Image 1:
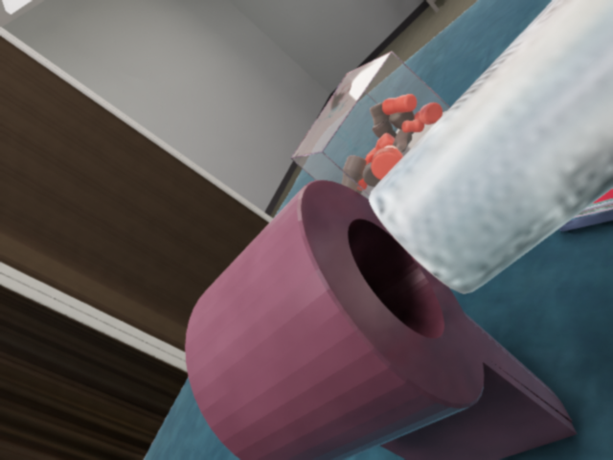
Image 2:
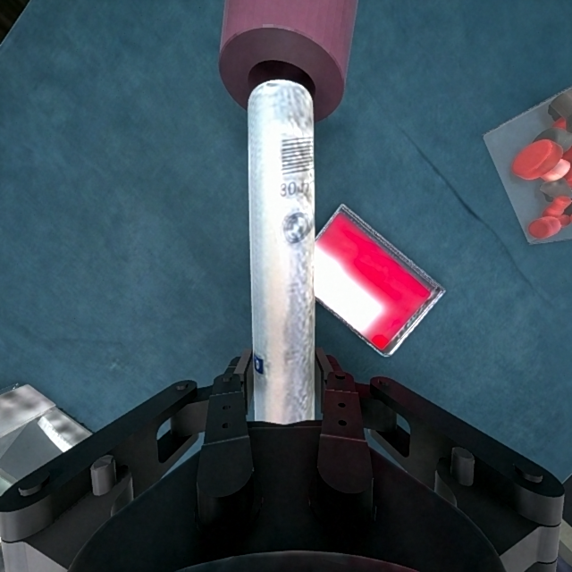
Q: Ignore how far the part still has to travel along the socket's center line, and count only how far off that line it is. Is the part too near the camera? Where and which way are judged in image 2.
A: Yes

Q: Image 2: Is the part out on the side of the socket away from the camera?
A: No

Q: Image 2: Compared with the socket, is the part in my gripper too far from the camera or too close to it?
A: It's too close to the camera.

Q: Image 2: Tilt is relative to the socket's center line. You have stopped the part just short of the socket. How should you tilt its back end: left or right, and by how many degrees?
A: Left, 9°
